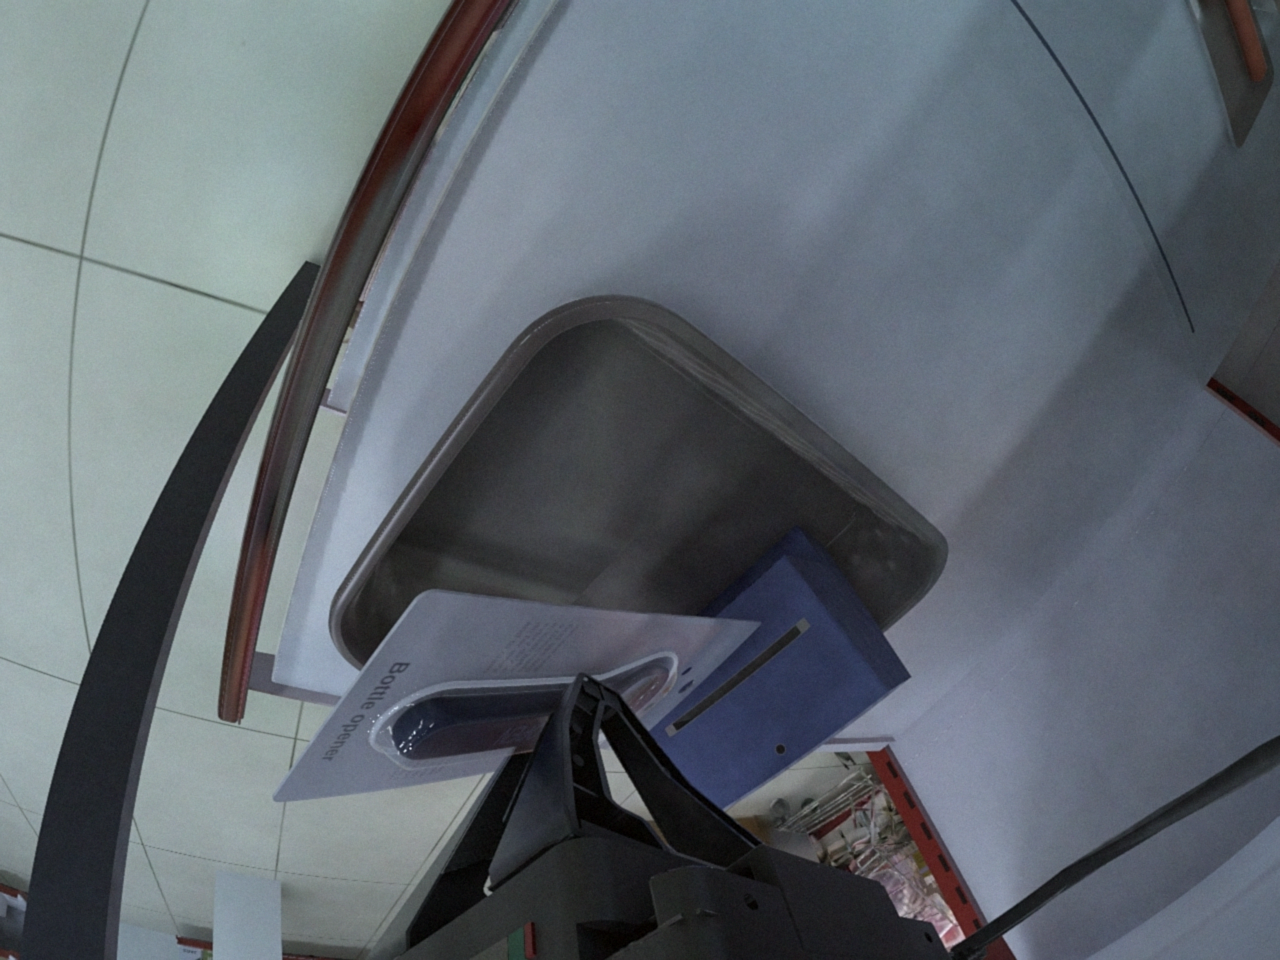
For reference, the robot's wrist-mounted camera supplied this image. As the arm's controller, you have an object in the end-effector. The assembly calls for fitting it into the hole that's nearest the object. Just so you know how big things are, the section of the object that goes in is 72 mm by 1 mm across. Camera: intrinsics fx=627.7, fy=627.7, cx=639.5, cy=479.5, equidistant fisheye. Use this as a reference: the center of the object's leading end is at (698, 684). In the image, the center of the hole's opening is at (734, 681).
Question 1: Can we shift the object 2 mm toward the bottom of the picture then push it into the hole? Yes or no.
No. Swing the object's tail end 4.2° to the far side, pivoting on its leading end. Roll it 5.5° clockwise, as seen from its tail end. Then make that move, and push it straight in.

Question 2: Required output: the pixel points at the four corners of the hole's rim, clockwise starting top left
(672, 723), (795, 625), (801, 633), (677, 731)

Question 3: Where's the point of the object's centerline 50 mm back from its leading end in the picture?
(634, 693)

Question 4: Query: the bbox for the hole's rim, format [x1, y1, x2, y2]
[672, 625, 801, 731]

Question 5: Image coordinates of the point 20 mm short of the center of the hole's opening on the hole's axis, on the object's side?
(713, 686)

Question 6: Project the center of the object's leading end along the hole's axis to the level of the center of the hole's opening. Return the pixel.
(732, 677)
